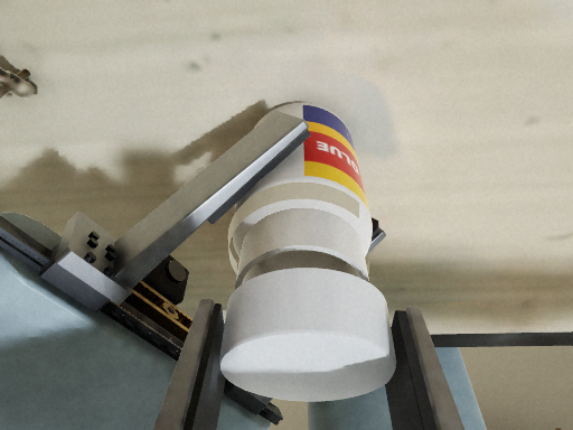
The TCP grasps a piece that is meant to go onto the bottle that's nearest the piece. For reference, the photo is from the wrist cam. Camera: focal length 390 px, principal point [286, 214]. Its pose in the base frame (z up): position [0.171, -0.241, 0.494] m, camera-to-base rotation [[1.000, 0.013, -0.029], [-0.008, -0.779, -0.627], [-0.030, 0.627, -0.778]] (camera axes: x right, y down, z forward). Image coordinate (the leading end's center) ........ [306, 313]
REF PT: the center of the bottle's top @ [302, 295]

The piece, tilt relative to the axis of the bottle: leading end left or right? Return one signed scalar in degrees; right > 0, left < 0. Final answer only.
0.2
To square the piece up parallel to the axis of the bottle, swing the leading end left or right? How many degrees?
0.2° left
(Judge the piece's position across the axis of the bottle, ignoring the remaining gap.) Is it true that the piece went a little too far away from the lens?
Yes
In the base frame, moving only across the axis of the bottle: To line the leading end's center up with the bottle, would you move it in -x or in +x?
-x
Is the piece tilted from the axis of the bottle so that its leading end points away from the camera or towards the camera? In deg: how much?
8.4° towards
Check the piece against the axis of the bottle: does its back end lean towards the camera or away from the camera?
Away
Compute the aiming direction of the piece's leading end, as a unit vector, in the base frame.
[0.00, 0.15, -0.99]
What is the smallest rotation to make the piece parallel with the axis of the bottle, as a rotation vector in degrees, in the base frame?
[-8, 0, 0]
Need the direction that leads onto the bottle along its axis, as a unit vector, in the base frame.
[0.00, 0.00, -1.00]
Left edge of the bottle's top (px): [234, 294]
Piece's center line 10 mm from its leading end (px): [306, 342]
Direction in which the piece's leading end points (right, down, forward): [0.03, -0.73, 0.68]
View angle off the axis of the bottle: 50.4°
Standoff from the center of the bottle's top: 7 mm
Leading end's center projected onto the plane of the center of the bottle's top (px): [306, 296]
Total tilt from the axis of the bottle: 8.4°
